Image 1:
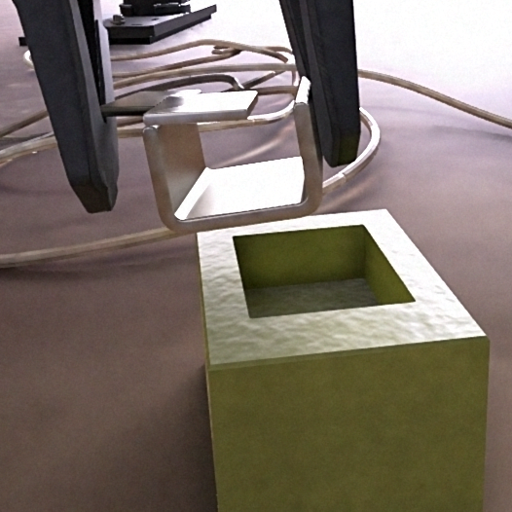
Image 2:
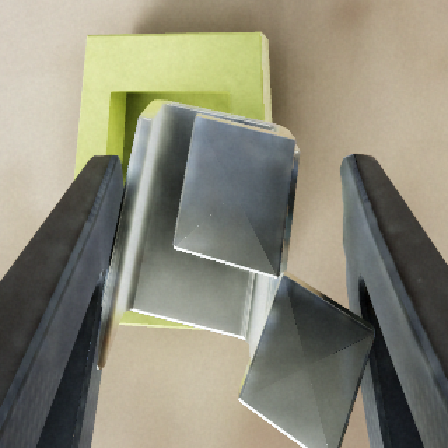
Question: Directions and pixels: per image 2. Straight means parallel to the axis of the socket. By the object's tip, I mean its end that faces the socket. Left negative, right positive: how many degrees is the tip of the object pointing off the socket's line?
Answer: -7°
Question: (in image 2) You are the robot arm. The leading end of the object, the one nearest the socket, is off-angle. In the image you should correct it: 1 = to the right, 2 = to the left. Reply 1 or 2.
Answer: 1
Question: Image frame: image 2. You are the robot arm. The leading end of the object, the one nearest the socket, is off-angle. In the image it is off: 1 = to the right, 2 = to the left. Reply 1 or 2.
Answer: 2
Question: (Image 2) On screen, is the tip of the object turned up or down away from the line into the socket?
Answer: up
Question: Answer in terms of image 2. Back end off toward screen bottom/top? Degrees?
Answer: Toward screen bottom, 6°
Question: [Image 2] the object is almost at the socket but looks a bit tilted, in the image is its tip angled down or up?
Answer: its tip is angled up.
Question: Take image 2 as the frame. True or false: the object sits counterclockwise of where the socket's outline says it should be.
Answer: False.
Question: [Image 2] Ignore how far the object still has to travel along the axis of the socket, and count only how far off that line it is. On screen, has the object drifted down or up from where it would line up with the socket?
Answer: Down
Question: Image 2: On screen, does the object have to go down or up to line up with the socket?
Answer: Up
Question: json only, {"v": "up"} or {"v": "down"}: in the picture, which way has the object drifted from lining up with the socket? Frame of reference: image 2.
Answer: {"v": "down"}
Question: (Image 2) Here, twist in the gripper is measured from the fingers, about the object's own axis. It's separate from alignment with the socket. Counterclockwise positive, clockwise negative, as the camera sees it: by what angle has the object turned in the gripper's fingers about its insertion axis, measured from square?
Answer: -10°
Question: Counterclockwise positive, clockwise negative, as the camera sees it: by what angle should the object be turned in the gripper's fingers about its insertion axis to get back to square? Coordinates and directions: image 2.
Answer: 10°
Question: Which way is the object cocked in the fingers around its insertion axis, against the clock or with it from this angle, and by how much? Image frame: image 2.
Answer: With the clock, 10°
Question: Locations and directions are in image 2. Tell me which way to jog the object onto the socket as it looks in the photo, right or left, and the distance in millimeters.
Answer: Left, 10 millimeters
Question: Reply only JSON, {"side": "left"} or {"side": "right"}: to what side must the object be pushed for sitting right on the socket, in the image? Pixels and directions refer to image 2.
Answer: {"side": "left"}
